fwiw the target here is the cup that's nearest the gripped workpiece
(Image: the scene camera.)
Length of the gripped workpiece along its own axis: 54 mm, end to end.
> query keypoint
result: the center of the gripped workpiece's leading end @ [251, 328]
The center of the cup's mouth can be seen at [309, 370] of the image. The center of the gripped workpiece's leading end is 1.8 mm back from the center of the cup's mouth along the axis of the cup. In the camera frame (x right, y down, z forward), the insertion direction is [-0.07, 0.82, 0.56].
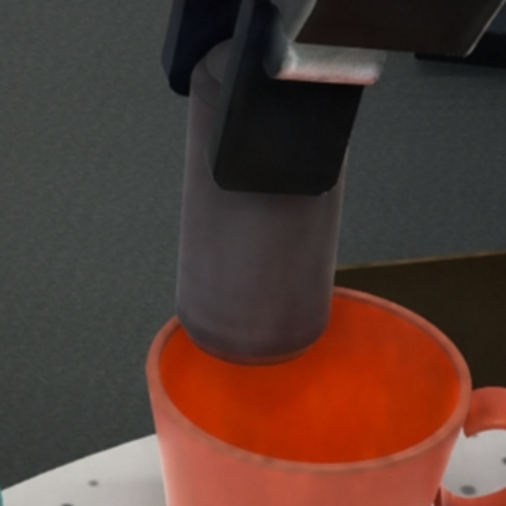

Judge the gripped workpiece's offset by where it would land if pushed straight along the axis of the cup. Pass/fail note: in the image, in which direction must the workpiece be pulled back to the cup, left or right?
Right
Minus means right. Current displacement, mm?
11.2 mm
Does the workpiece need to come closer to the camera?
Yes.
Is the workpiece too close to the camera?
No.
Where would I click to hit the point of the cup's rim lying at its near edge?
[303, 461]
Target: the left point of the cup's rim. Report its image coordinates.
[159, 356]
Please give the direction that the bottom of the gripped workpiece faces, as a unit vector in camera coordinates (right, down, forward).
[-0.08, 0.82, 0.57]
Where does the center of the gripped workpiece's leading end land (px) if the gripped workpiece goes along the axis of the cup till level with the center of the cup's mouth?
[250, 336]
